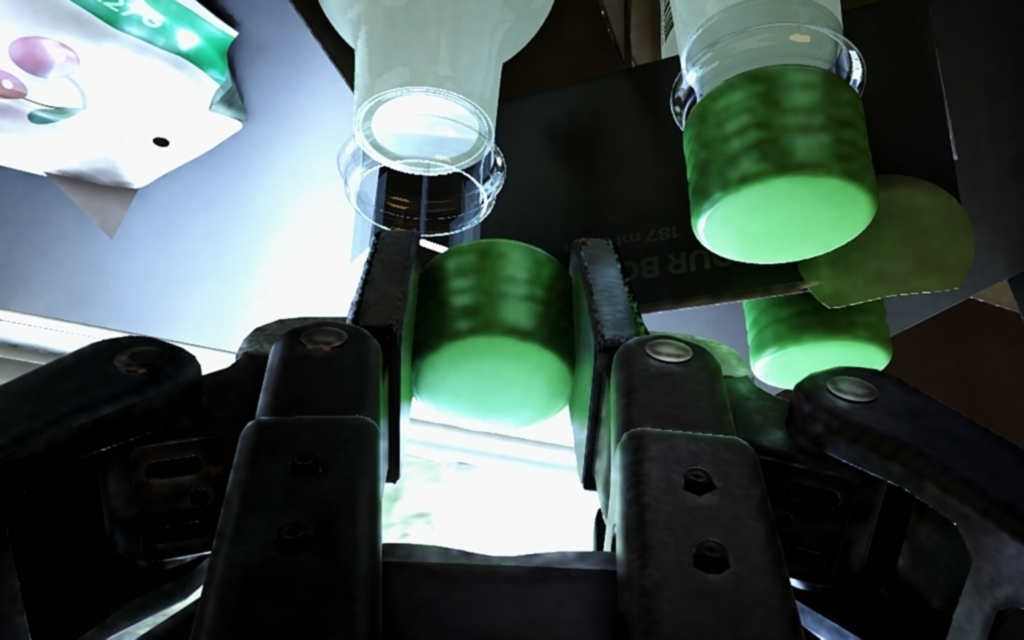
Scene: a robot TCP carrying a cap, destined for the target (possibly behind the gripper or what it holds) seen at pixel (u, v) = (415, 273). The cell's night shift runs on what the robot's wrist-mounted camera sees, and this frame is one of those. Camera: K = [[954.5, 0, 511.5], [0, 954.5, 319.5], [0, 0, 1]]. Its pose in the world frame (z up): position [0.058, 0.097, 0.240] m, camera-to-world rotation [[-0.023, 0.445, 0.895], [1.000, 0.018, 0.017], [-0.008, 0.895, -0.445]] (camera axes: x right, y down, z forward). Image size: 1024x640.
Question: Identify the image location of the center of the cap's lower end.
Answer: (495, 294)

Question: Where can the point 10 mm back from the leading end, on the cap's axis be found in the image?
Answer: (494, 344)

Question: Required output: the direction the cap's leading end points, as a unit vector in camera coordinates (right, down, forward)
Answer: [0.01, -0.75, 0.66]

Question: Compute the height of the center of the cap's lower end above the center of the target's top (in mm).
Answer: 5 mm

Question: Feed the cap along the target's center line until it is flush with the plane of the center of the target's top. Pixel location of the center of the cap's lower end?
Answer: (495, 267)

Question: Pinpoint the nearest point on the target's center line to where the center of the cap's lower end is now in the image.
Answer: (413, 299)

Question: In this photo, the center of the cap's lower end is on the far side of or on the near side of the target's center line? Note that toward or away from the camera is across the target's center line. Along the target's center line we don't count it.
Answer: Near side

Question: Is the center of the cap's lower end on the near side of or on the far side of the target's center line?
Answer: Near side

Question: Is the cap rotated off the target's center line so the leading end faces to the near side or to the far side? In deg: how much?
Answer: Far side, 15 deg

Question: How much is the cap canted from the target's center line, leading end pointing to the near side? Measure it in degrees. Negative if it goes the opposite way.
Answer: -15

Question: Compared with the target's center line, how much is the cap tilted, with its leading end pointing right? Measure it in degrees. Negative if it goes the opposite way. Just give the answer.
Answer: 1

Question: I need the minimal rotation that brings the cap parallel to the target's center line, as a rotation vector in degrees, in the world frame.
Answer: [0, 15, 0]

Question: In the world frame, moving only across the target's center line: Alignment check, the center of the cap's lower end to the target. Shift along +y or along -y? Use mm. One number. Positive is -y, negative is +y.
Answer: 13

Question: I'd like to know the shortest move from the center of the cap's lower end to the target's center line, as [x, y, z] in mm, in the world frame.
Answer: [2.2, -12.8, 0.0]
